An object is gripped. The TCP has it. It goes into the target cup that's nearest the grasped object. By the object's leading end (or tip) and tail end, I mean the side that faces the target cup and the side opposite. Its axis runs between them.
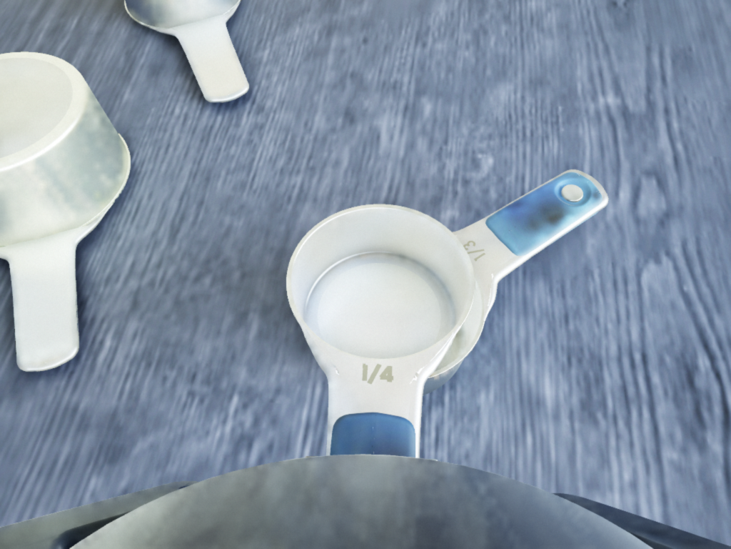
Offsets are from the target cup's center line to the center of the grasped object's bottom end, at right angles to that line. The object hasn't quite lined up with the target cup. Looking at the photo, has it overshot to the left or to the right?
It has overshot to the left.
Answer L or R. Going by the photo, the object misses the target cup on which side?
L
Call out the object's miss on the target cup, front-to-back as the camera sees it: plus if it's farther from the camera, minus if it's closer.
-12.7 mm
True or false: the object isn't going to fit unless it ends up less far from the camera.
False
